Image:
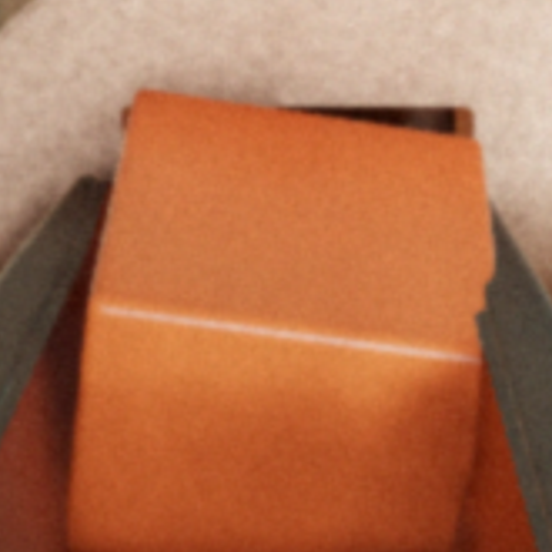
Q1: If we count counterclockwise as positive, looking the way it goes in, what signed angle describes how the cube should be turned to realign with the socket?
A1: 9°

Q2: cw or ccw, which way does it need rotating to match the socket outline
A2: ccw

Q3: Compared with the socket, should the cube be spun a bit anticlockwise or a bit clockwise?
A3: anticlockwise

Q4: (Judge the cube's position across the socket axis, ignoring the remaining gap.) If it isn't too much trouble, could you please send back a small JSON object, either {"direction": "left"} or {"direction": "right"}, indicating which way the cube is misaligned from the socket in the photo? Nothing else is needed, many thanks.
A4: {"direction": "left"}

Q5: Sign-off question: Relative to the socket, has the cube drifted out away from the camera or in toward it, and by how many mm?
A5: In toward the camera, 1.5 mm

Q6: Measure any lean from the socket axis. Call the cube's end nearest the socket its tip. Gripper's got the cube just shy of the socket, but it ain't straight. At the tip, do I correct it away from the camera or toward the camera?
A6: Toward

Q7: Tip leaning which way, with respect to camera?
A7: Away from the camera.

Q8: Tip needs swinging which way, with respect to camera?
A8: Toward the camera.
